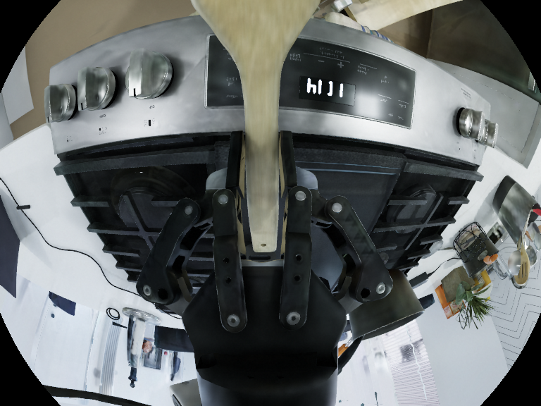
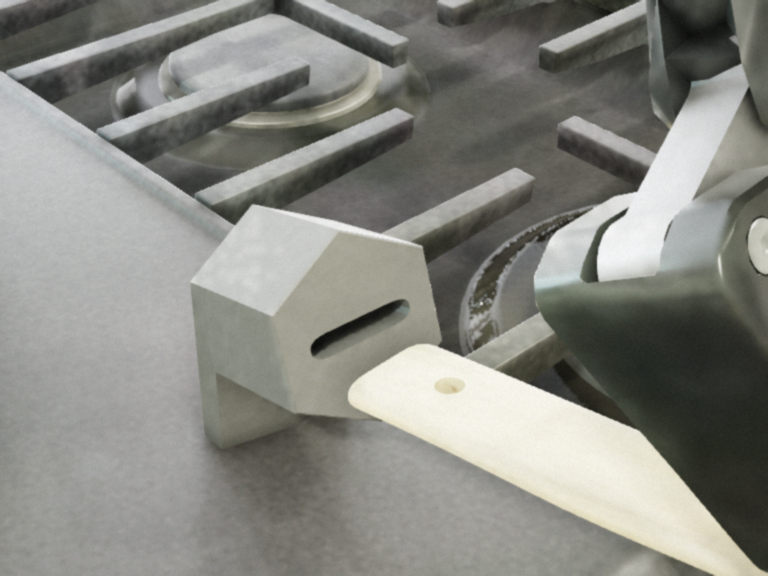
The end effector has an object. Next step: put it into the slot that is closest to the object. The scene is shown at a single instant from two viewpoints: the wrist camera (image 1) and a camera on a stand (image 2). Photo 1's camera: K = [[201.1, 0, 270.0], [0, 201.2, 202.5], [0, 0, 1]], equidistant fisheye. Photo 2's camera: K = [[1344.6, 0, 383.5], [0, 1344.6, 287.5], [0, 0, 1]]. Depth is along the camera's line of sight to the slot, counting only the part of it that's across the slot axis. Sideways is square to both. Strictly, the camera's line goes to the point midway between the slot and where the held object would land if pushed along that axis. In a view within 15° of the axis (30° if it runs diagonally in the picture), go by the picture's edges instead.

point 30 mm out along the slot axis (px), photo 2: (442,360)
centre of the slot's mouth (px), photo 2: (361,328)
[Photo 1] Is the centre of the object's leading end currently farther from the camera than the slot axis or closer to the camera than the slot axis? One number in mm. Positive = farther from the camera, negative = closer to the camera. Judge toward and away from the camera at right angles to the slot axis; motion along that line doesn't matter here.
7
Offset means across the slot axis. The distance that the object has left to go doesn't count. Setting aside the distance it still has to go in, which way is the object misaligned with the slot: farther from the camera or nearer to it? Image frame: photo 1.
Farther
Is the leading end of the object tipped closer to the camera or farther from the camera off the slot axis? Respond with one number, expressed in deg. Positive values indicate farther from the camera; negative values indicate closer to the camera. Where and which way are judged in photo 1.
-3
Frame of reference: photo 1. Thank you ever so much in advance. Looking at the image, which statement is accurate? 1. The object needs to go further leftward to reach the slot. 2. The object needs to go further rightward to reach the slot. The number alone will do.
1
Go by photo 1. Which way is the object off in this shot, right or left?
It's off to the right.
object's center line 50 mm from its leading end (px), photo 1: (263,226)
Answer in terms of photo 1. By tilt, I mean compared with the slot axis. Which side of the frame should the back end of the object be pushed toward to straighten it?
Right
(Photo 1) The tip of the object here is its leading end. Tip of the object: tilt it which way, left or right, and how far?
13° to the left
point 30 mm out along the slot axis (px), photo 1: (263,250)
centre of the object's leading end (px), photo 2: (384,371)
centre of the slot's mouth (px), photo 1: (259,257)
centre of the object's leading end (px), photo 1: (264,250)
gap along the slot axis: 14 mm
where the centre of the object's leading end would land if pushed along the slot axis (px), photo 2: (350,356)
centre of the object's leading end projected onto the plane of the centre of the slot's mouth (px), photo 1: (263,253)
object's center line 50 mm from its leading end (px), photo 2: (573,452)
